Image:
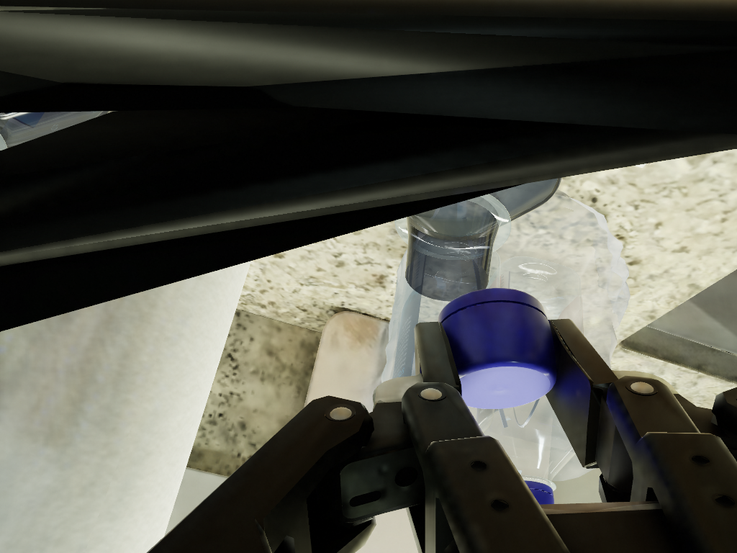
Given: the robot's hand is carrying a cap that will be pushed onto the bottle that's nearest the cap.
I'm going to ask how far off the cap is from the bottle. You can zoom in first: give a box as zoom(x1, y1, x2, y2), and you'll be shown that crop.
zoom(380, 210, 630, 460)
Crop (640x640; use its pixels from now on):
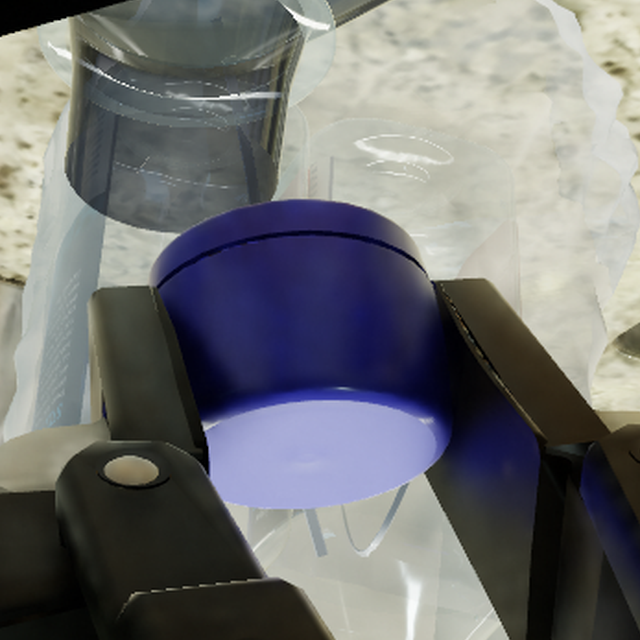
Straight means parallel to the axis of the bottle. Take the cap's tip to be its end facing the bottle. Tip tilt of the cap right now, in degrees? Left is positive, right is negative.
+9°
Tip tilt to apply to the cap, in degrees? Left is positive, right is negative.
-9°
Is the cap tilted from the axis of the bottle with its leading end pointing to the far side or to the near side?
Far side
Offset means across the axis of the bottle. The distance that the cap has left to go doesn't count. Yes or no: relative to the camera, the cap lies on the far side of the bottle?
Yes
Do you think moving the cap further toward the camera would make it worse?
No
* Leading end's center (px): (281, 271)
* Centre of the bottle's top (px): (170, 176)
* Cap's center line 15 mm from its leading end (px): (298, 396)
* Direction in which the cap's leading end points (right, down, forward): [0.00, -0.81, 0.58]
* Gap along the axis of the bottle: 4.9 mm
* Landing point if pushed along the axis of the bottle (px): (283, 233)
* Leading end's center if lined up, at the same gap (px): (166, 215)
